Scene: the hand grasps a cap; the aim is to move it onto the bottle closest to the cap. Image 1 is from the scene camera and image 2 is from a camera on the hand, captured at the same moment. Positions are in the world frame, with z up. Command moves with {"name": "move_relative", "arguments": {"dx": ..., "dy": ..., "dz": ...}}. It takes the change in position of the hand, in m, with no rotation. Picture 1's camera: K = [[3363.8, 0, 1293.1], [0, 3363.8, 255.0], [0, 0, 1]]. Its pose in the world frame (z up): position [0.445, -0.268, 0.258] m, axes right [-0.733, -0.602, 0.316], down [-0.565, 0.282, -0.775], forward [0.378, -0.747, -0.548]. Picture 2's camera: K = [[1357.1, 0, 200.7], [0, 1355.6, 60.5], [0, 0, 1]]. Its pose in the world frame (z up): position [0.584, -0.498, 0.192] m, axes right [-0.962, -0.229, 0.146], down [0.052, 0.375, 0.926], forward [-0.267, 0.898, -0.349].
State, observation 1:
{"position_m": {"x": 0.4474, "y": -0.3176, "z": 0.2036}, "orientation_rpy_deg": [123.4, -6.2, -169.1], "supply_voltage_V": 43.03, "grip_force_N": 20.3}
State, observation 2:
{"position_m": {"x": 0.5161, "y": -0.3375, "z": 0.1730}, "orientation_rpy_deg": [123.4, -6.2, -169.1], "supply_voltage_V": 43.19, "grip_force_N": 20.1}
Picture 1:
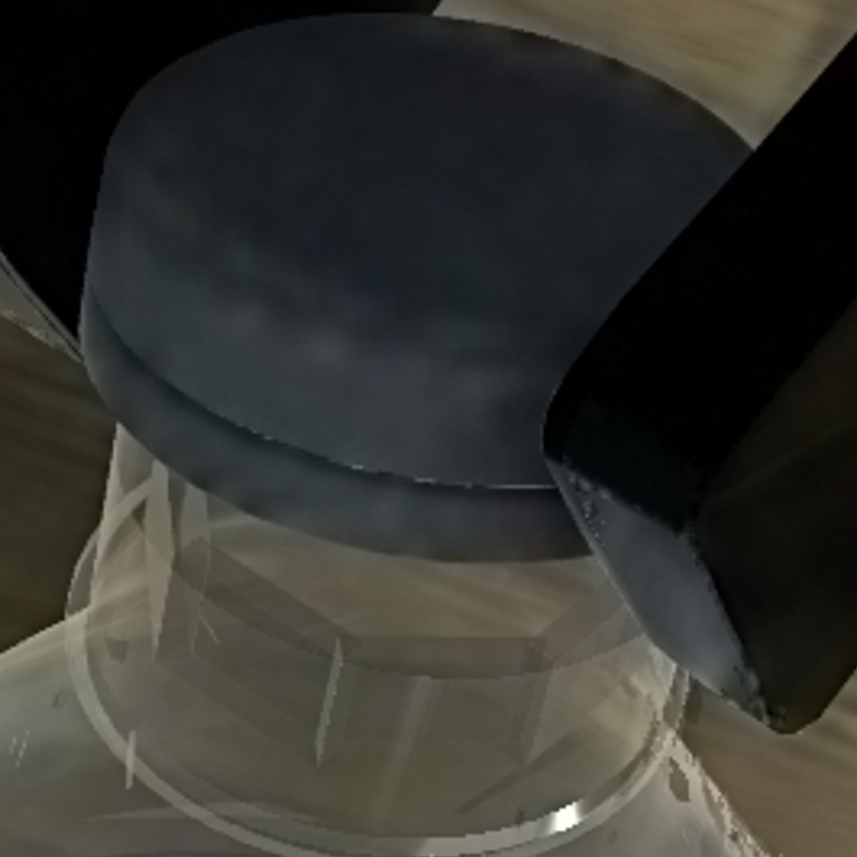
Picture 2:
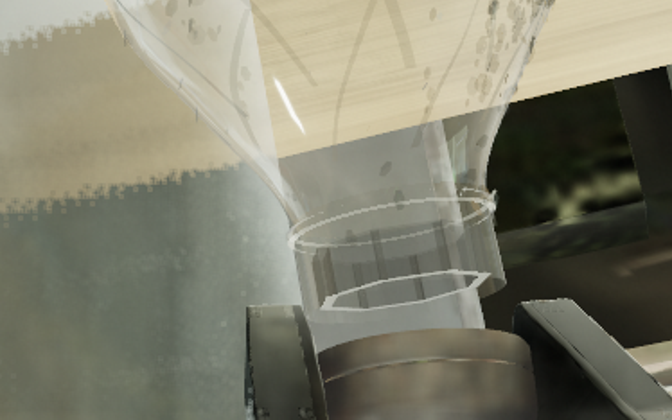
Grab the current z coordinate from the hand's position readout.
0.1730 m
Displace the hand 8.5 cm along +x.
{"name": "move_relative", "arguments": {"dx": 0.0850, "dy": 0.0000, "dz": 0.0000}}
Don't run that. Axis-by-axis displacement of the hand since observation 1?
{"x": 0.0687, "y": -0.0199, "z": -0.0306}
